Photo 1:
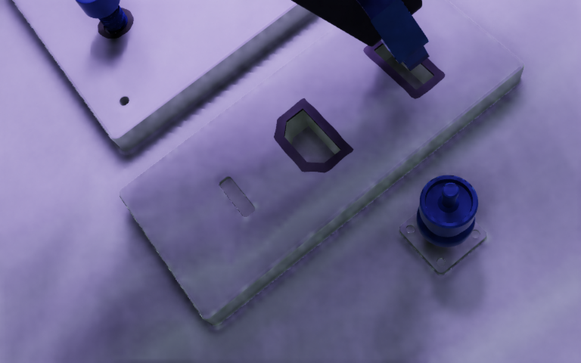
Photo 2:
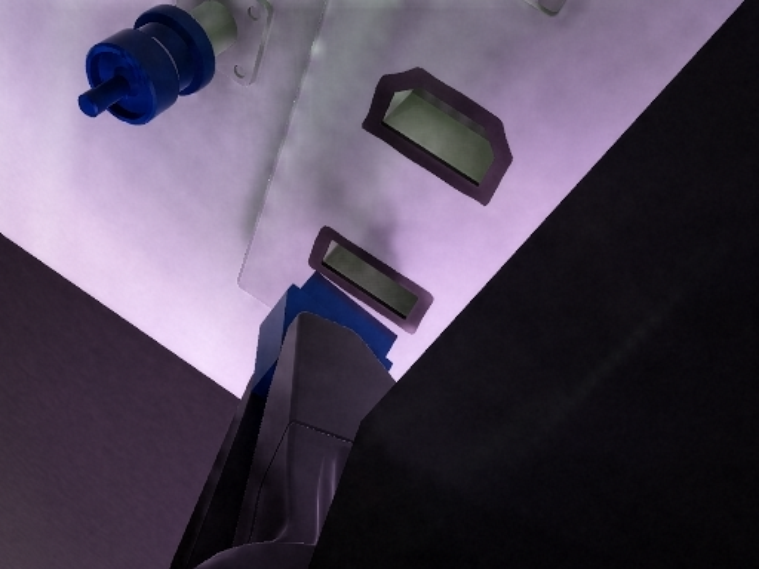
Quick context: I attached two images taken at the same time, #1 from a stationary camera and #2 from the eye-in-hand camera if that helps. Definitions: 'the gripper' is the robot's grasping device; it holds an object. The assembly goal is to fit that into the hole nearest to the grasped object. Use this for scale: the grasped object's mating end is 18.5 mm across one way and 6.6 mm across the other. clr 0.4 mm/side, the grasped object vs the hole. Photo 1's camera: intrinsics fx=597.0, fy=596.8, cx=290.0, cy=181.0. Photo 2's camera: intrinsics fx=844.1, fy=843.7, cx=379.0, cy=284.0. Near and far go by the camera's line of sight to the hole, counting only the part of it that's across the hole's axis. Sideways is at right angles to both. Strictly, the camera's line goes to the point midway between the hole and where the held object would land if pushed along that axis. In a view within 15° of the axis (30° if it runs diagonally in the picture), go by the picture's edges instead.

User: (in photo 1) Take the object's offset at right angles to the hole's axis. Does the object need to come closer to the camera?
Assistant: Yes.
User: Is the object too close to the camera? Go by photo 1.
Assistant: No.
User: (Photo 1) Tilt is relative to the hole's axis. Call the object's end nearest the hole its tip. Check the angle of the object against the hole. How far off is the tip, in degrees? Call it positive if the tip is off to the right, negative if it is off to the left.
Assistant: +15°
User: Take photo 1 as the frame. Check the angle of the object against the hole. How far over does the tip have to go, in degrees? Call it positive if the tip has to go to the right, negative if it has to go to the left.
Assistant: -15°
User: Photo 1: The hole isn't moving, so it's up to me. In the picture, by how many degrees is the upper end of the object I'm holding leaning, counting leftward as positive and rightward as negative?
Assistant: 15°
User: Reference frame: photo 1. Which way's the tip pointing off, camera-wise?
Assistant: Away from the camera.
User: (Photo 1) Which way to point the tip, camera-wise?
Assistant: Toward the camera.
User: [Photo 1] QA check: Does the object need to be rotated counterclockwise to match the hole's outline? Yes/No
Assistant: Yes
